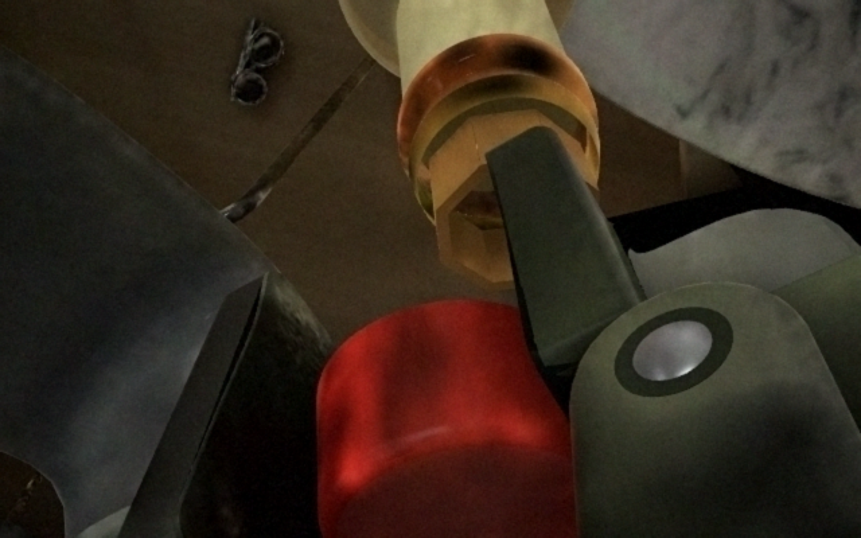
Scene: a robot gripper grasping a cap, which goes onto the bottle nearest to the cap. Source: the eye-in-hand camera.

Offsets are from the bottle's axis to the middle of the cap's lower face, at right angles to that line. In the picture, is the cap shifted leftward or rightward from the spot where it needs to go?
It's shifted leftward.

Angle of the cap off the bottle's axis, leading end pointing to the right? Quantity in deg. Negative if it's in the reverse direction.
-1.5

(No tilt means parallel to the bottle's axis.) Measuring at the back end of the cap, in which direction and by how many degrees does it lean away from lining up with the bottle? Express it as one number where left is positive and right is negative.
-1.5°

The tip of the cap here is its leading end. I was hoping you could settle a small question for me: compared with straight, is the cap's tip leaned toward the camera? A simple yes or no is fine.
Yes
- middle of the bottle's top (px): (518, 228)
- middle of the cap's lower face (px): (450, 394)
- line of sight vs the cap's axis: 50.9°
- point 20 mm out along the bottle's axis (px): (551, 356)
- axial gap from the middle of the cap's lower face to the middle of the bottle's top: 23.0 mm
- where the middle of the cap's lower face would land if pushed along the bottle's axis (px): (431, 239)
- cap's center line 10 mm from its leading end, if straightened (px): (461, 486)
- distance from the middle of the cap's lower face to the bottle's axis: 9.9 mm
